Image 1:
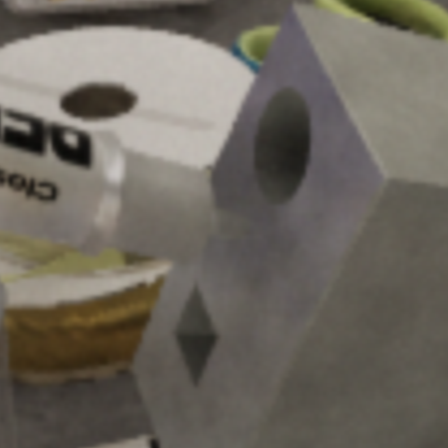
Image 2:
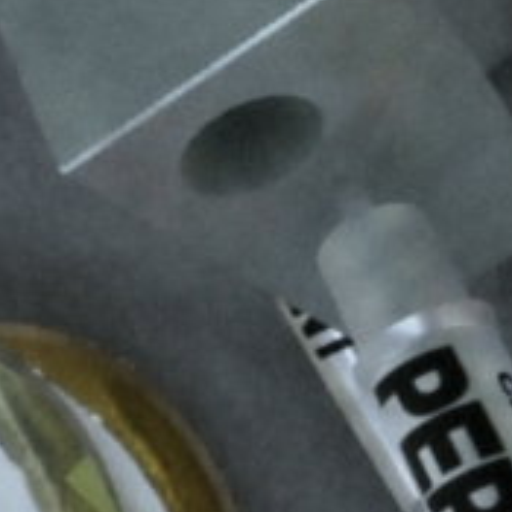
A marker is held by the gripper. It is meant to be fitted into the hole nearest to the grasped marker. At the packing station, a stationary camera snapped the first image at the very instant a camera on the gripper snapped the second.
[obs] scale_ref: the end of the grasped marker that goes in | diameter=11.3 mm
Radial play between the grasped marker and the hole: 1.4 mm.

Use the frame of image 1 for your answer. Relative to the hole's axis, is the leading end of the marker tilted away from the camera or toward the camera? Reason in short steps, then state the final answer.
If it were straight, the marker would be seen about 62° from end-on
It's seen about 59° from end-on
Its back end leans 62 - 59 = 3° toward the camera, so its leading end points away from the camera
Answer: away
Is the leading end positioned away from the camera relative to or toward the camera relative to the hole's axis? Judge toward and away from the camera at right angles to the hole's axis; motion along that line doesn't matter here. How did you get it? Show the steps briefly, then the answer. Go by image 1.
Image 1: leading end at (248, 228), hole at (281, 146)
Image 2: leading end at (340, 178), hole at (253, 147)
Let g be the gap along the axis, d the offset away from image 1's camera, and s the offset downward in image 1
s ≈ 10.4 mm
In image 1 it looks 3.0 mm out along the axis: 0.87 g + 0.49 d - 0.02 s = 3.0
In image 2 it looks 6.3 mm across the axis (right is positive): -0.61 d + 0.79 s = 6.3
Solving: g = 1.9 mm, d = 3.1 mm
Answer: away
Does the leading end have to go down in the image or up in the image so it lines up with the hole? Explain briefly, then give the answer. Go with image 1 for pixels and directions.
Leading end at (248, 228), hole at (281, 146)
Gap along the axis ≈ 1.9 mm
Pushed straight in, it lands at (261, 230)
Its miss has a component of 86.3 px down in the image
Scale that way ≈ 8.33 px/mm
Offset = 86.3 / 8.33 = 10.4 mm
Answer: up
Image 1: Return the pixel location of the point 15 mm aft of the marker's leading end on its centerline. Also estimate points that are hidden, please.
(142, 204)
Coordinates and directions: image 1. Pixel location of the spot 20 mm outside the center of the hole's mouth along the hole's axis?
(134, 118)
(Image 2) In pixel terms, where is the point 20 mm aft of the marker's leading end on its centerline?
(421, 338)
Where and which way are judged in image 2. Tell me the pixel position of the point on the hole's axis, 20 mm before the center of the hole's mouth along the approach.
(342, 322)
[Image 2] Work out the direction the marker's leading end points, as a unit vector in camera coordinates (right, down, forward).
[-0.41, -0.76, 0.49]
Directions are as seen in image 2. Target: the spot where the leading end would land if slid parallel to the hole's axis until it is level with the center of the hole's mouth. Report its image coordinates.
(332, 163)
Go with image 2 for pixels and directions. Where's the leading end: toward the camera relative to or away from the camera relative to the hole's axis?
away
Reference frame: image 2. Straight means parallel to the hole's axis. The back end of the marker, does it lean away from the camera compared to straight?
No
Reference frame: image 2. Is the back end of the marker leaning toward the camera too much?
Yes
